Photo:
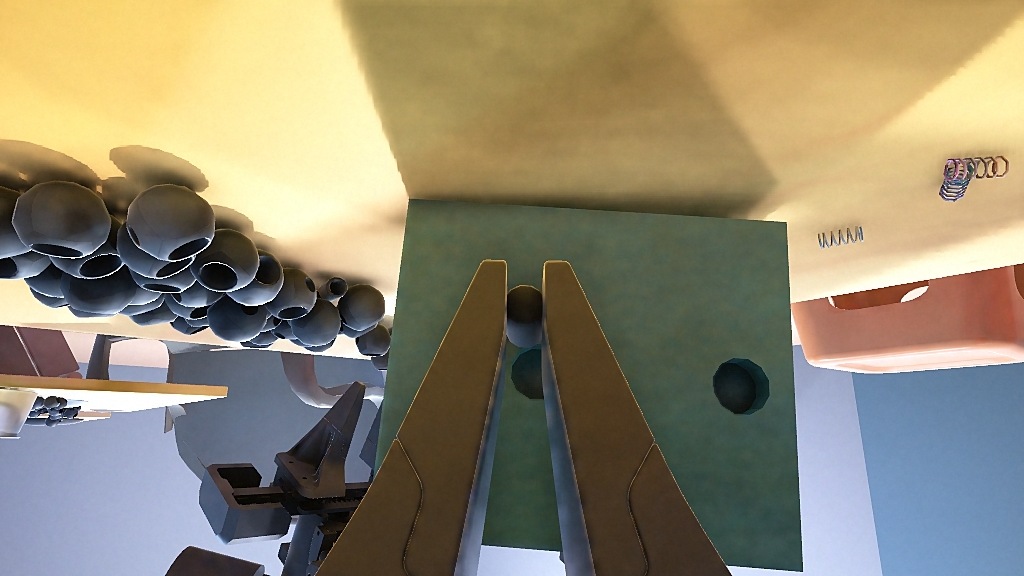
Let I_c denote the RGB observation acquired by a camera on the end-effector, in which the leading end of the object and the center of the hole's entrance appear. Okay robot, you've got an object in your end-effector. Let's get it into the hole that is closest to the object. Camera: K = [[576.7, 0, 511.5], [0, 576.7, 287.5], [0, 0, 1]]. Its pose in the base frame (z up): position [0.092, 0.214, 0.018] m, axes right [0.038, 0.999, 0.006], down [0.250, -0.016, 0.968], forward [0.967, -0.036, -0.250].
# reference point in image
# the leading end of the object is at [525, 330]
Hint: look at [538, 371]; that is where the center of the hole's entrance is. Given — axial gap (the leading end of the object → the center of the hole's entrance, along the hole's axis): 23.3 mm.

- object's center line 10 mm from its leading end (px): [524, 309]
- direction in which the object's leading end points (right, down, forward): [0.04, 0.44, 0.90]
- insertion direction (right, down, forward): [0.02, 0.25, 0.97]
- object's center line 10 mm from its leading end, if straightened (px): [525, 320]
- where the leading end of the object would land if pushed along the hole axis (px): [524, 348]

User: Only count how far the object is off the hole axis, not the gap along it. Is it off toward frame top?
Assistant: Yes

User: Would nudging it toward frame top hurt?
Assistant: Yes

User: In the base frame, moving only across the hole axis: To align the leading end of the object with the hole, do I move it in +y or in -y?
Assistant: +y

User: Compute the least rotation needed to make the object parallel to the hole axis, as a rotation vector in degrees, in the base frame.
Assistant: [0, 11, -1]

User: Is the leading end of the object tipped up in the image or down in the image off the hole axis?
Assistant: down

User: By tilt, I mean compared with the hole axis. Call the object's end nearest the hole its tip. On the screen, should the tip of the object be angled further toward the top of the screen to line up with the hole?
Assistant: Yes

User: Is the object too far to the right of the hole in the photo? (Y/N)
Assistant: N

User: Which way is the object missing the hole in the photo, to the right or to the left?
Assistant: It's missing it to the left.

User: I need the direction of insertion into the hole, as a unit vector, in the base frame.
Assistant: [1.00, -0.02, 0.00]

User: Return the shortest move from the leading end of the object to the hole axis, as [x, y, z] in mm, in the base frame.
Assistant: [0.1, 3.0, 5.4]
